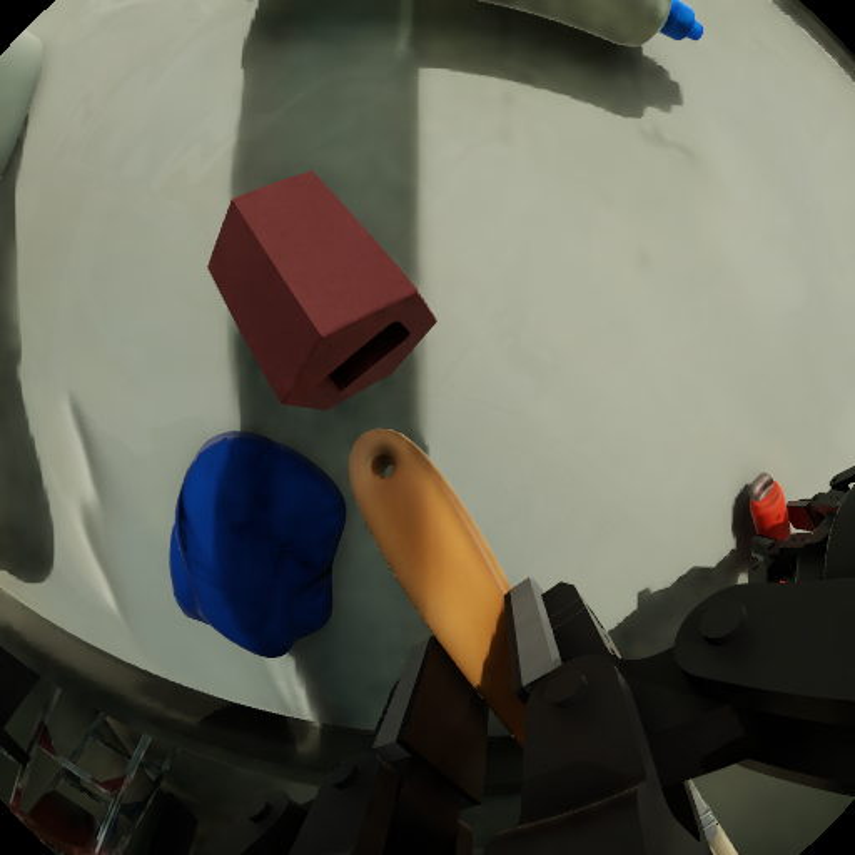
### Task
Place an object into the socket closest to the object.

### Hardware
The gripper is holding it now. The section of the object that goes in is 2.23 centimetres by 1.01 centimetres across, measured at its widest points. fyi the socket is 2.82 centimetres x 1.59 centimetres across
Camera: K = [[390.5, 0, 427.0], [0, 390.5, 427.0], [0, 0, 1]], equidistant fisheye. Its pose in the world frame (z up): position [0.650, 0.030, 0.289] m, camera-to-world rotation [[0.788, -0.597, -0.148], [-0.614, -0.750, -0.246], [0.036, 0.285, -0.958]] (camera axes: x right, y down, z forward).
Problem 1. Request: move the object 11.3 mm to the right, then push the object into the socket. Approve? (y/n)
No. Tilt the object's rear end 3° to the right and 18° further from the camera, pivoting on its leading end. Roll it 7° anticlockwise, as seen from its rear end. Then make that move, and push it straight in.
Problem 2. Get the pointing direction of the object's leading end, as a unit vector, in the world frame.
[-0.02, 0.76, -0.65]
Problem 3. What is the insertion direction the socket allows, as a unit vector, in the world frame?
[0.00, 0.92, -0.39]
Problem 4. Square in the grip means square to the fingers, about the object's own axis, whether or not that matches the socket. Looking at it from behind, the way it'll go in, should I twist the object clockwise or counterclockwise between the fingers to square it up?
counterclockwise
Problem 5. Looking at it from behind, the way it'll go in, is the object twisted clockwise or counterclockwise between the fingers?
clockwise
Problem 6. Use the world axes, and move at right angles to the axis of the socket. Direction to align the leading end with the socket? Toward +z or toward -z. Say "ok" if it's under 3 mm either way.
ok
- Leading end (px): x=368, y=437
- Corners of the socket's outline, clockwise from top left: x=314, y=387, x=396, y=318, x=412, y=334, x=339, y=393
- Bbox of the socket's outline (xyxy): [314, 318, 412, 393]
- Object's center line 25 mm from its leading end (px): x=414, y=515
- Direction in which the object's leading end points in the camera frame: [-0.50, -0.74, 0.44]
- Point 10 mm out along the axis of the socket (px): x=385, y=387
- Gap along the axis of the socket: 18.4 mm
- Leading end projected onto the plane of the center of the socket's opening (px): x=332, y=383
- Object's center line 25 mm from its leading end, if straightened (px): x=422, y=514
